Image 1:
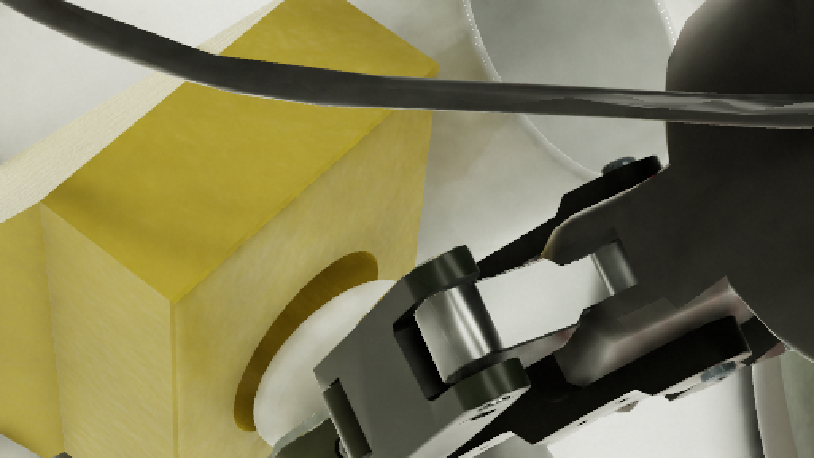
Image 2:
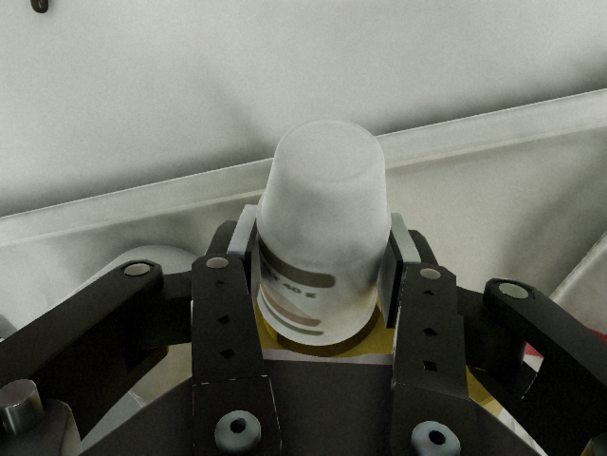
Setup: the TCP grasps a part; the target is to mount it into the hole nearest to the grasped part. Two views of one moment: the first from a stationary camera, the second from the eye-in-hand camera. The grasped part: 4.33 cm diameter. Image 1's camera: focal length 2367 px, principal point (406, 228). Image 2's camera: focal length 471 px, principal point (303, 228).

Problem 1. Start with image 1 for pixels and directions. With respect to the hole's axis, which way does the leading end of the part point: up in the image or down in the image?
up
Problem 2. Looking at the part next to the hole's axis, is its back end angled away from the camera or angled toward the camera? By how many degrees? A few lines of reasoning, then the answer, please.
If it were straight, the part would be seen about 71° from end-on
It's seen about 62° from end-on
Its back end leans 71 - 62 = 9° toward the camera, so its leading end points away from the camera
=> 9° toward
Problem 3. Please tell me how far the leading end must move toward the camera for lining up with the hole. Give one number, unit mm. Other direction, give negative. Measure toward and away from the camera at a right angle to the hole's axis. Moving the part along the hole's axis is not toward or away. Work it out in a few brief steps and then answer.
Image 1: leading end at (335, 361), hole at (307, 342)
Image 2: leading end at (316, 289), hole at (320, 299)
Let g be the gap along the axis, d the offset away from image 1's camera, and s the offset downward in image 1
s ≈ -0.3 mm
In image 1 it looks 6.9 mm out along the axis: 0.94 g + 0.34 d = 6.9
In image 2 it looks -0.6 mm across the axis (right is positive): -0.6 d + 0.8 s = -0.6
Solving: g = 7.1 mm, d = 0.6 mm
=> 0.6
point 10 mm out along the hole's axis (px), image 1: (343, 369)
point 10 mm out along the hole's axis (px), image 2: (316, 286)
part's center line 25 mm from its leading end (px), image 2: (320, 250)
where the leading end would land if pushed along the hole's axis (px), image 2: (319, 299)
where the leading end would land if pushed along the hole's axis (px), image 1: (309, 341)
